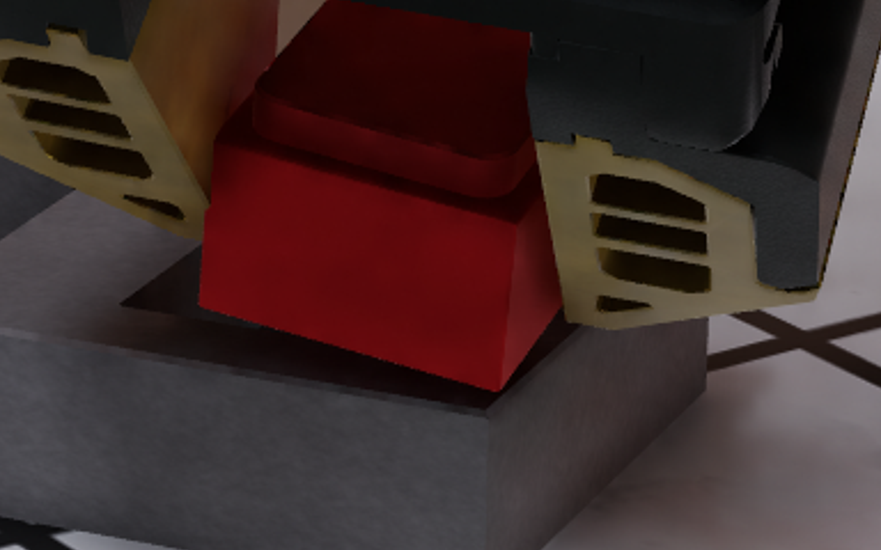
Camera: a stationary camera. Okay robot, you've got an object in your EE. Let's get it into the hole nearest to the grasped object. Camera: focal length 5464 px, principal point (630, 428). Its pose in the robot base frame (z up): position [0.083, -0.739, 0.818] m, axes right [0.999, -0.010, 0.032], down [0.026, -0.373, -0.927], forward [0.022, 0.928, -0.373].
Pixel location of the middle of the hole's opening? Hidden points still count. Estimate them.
(357, 275)
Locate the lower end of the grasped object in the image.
(407, 272)
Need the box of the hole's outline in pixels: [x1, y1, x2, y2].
[117, 195, 589, 362]
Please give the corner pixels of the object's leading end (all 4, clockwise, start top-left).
(322, 157), (611, 238), (498, 394), (196, 307)
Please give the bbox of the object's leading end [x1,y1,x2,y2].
[196, 157, 611, 394]
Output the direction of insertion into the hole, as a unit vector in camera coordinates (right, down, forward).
[-0.03, 0.93, 0.37]
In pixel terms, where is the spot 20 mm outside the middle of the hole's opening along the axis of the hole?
(360, 90)
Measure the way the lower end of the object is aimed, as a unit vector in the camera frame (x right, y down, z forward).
[-0.10, 0.82, 0.56]
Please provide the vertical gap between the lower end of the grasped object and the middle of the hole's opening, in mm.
7.1
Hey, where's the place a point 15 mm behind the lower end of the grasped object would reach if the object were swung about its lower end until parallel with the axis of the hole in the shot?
(410, 128)
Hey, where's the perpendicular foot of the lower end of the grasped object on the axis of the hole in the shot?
(358, 210)
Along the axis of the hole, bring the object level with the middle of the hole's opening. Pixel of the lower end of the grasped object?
(406, 338)
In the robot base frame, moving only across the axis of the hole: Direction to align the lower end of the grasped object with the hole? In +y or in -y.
+y
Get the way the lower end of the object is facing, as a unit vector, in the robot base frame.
[-0.06, 0.22, -0.97]
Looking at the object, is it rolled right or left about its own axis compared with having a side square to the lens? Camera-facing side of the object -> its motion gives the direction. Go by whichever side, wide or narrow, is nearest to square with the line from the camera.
Left
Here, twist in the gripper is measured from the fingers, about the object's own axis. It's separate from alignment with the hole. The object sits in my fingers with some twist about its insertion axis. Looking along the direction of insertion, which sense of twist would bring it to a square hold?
Counterclockwise
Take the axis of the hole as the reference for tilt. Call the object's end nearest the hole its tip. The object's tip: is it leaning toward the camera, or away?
away
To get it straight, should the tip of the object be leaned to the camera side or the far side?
Lean it 13° to the camera side.
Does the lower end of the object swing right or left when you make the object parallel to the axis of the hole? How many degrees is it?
3 deg right
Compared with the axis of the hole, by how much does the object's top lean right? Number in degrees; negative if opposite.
3
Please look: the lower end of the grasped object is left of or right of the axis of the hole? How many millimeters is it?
5.0 mm right
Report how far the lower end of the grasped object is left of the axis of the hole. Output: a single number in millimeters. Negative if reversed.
-5.0
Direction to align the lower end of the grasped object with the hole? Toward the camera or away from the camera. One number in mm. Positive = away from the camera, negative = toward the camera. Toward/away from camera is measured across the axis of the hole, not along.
17.8
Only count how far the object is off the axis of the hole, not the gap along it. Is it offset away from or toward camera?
Toward
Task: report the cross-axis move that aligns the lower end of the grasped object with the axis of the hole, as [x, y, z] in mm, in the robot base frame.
[-5.5, 17.7, 0.0]
